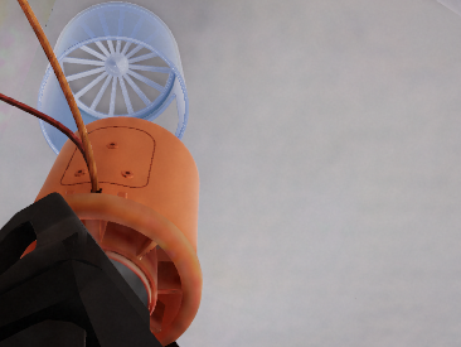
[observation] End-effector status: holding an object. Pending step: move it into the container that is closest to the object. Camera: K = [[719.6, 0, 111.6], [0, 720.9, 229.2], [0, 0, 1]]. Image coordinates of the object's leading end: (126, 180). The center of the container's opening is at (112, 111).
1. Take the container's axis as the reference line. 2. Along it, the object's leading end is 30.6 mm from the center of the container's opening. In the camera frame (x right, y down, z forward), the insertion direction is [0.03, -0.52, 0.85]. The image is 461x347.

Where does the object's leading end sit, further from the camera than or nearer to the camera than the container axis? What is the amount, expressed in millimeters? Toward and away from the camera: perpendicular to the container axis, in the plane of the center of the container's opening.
Further, 13 mm
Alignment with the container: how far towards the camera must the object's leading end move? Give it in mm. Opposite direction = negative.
13
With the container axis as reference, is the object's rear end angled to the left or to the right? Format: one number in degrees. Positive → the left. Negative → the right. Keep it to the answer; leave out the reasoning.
7.2
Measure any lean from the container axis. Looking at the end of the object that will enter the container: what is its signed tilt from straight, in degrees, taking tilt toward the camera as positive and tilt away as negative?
5.9°
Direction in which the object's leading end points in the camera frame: [0.16, -0.59, 0.79]
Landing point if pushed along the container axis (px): (127, 143)
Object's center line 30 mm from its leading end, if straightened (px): (125, 226)
